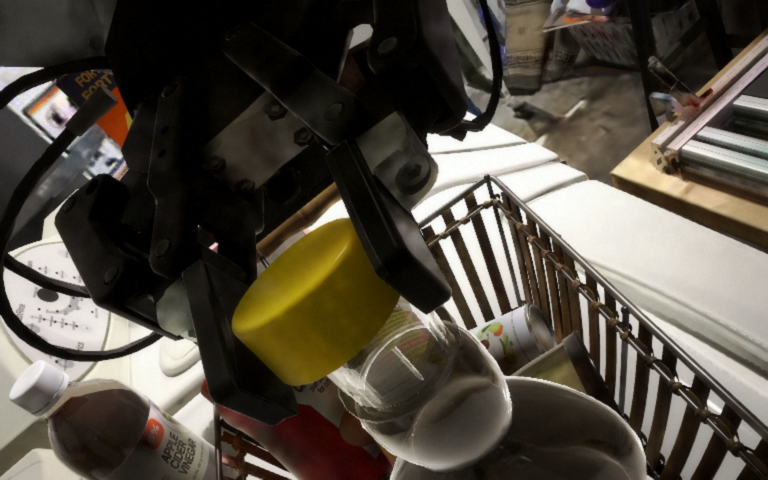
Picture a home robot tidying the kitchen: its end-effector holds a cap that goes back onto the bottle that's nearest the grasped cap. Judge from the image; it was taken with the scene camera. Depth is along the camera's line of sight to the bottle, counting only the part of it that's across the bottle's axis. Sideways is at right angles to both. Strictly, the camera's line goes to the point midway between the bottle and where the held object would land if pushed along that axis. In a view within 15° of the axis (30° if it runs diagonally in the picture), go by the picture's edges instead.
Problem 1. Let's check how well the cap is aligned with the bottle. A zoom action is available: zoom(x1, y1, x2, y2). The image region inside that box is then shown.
zoom(170, 180, 470, 480)
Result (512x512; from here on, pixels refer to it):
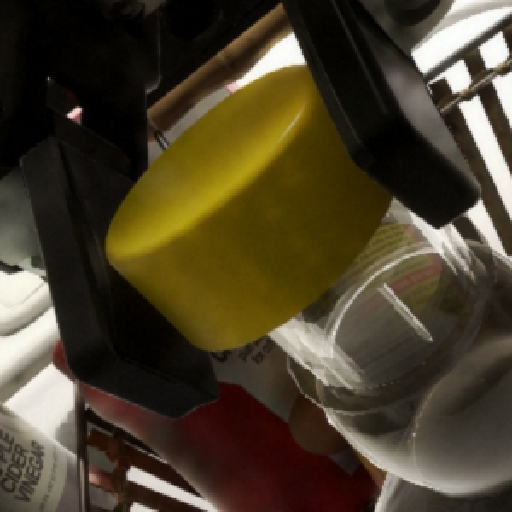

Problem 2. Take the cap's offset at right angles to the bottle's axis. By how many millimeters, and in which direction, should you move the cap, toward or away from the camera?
6.3 mm away from the camera

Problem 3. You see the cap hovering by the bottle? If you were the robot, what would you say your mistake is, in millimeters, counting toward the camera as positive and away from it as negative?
+6.3 mm

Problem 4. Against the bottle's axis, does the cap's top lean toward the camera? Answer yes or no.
no

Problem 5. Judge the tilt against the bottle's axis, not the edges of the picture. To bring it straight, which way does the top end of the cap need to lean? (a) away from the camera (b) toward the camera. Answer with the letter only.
b

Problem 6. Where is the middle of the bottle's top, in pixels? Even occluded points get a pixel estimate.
x=329, y=241

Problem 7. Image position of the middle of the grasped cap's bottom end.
x=290, y=243

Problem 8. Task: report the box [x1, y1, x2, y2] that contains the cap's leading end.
[187, 147, 399, 352]

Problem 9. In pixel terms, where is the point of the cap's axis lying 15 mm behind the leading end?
x=212, y=161

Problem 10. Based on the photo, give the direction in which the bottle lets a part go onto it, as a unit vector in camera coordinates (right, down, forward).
[0.53, 0.65, 0.55]

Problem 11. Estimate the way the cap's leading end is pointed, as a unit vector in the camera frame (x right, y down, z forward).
[0.61, 0.72, 0.33]

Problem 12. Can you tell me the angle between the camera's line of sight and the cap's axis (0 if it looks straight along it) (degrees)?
67 deg

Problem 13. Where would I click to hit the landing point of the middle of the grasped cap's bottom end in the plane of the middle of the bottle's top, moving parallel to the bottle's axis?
x=329, y=282

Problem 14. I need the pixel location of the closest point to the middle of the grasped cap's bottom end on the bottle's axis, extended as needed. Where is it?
x=292, y=202
